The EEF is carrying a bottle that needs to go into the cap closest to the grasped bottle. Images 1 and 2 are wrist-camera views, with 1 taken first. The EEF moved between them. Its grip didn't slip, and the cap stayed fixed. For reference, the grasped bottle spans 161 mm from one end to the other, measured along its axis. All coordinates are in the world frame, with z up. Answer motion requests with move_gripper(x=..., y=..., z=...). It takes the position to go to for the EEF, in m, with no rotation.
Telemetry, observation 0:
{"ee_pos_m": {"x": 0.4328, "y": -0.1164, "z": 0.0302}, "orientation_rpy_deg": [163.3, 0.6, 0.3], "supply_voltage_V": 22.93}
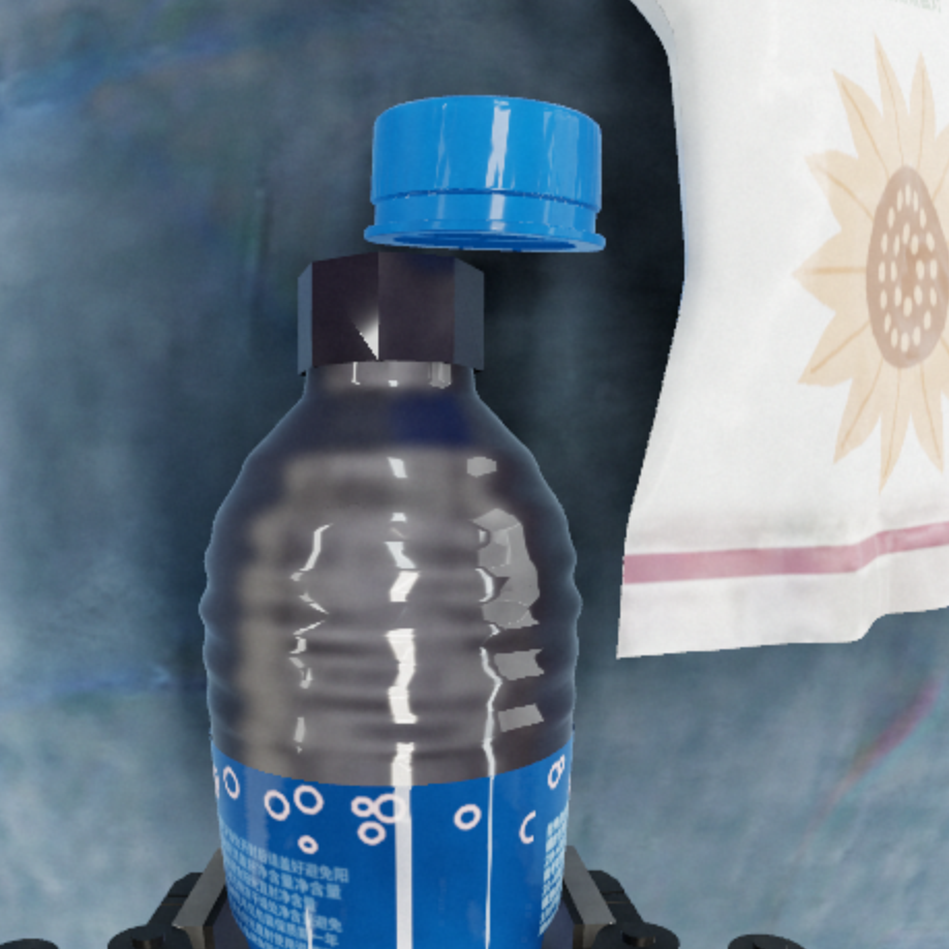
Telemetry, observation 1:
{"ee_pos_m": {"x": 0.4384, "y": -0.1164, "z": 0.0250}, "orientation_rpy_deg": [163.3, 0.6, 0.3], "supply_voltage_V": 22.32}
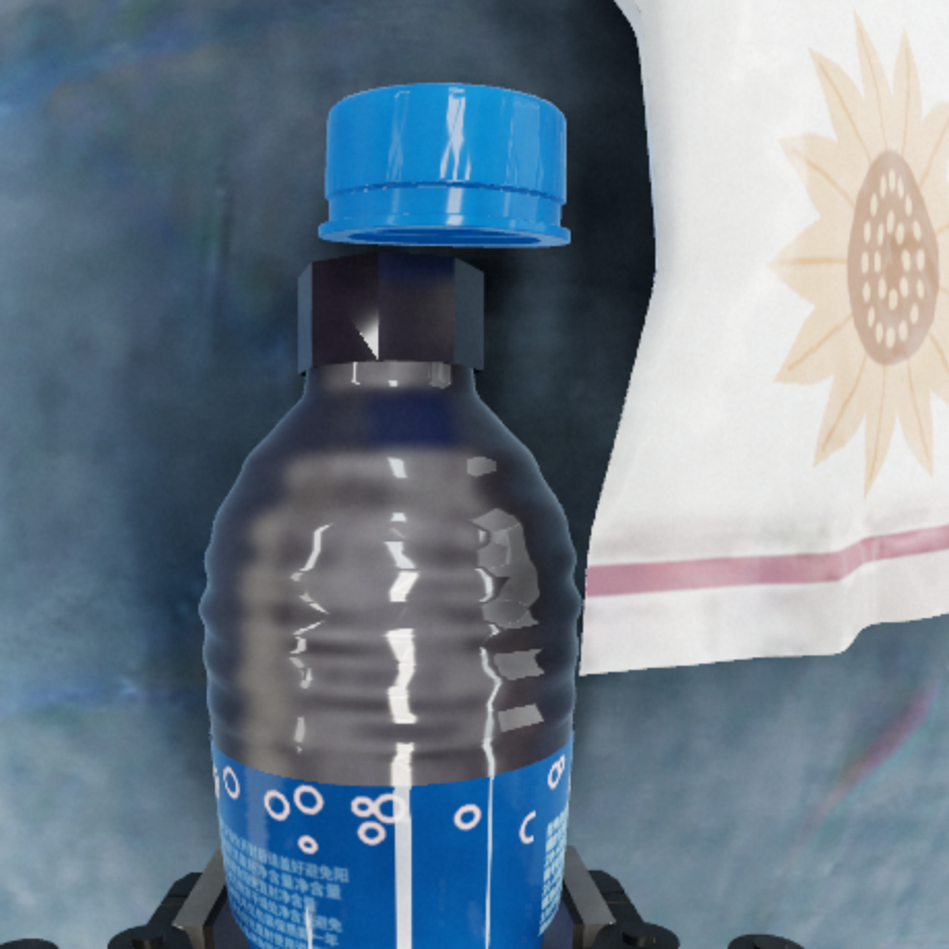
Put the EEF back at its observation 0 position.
move_gripper(x=0.4328, y=-0.1164, z=0.0302)
